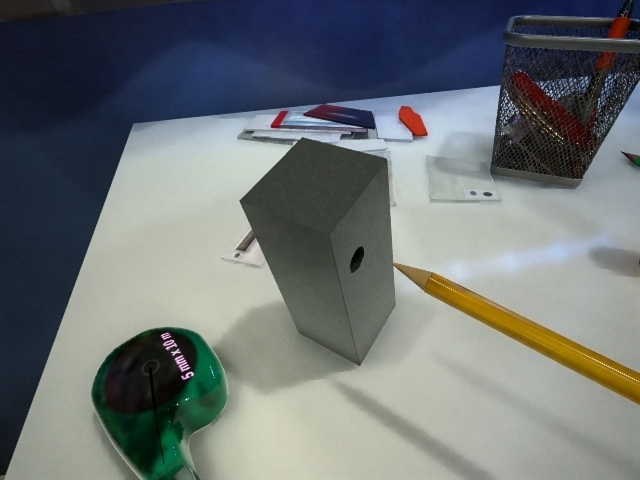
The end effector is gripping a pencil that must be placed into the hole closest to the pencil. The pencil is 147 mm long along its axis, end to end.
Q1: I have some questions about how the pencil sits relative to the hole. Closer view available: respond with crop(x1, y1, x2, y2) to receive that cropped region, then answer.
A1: crop(330, 190, 510, 370)
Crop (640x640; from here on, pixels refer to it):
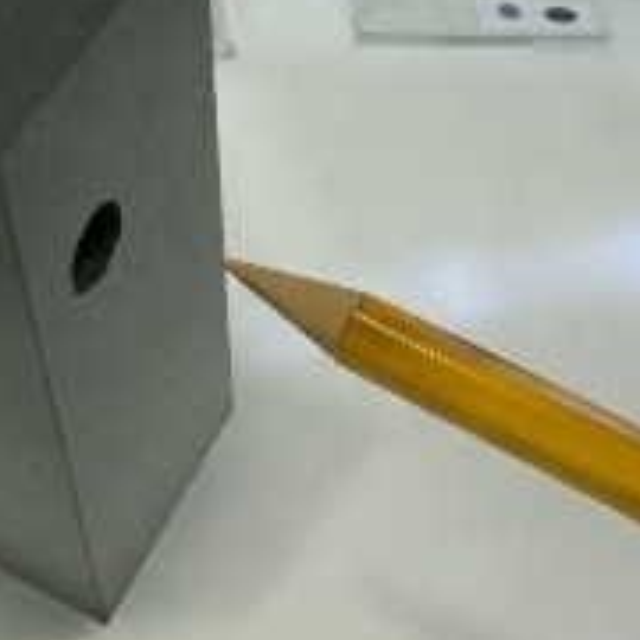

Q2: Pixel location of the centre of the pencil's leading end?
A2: (222, 261)

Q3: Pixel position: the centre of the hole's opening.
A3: (96, 248)

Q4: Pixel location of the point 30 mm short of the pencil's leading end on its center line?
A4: (520, 413)

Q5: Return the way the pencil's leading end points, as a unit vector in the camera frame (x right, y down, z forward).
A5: [-0.78, -0.41, 0.47]

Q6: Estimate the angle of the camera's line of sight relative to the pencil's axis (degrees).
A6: 73°

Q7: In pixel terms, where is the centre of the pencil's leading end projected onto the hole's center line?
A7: (209, 293)

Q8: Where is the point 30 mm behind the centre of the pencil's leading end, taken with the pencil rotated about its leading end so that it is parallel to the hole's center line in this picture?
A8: (534, 381)

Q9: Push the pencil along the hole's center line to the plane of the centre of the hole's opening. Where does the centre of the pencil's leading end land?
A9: (109, 217)

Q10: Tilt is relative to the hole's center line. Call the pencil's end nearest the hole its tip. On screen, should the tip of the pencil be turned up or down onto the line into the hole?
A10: down

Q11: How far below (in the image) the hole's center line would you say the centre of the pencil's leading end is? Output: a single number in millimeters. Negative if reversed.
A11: -3.4

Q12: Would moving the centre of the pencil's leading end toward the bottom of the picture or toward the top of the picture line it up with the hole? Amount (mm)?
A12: down, 3.4 mm
